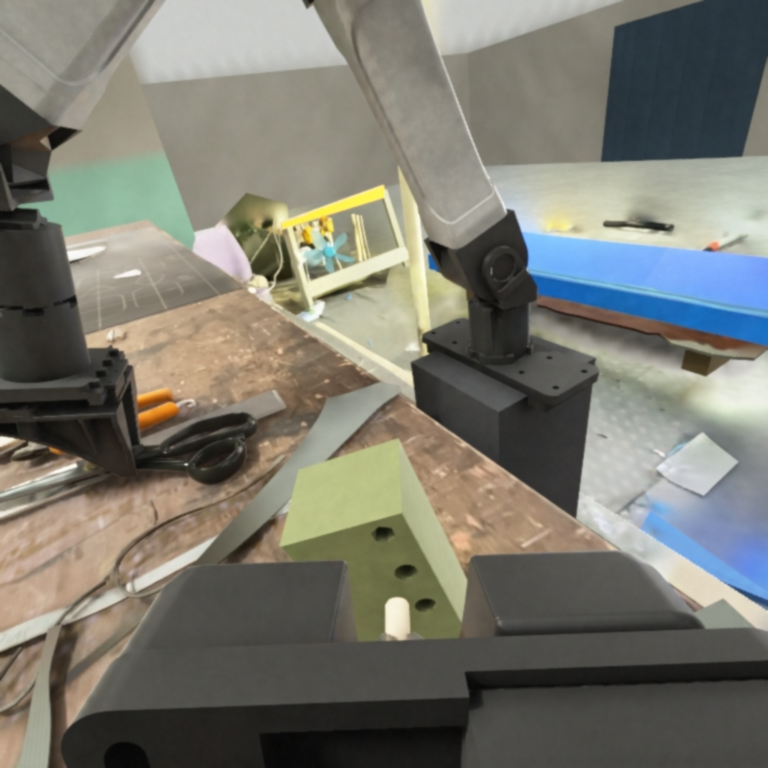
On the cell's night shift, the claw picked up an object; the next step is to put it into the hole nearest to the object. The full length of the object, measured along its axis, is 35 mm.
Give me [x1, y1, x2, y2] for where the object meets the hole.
[290, 520, 460, 690]
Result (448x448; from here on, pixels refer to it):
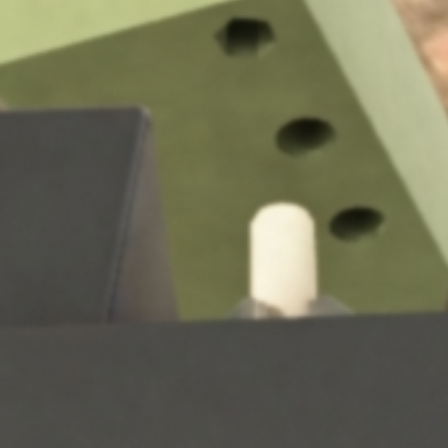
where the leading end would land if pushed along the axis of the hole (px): (279, 113)

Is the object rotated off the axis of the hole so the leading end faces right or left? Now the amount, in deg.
right, 1°
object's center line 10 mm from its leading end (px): (283, 294)

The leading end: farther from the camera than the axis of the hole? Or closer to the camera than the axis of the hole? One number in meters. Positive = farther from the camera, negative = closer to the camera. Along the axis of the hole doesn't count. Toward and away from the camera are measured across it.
-0.006

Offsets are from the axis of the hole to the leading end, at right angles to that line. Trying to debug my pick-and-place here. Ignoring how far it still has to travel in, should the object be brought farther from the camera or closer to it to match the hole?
Farther

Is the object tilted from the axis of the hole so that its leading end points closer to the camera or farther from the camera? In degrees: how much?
closer, 13°

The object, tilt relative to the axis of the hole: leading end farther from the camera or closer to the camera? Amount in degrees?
closer, 13°
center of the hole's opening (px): (305, 137)
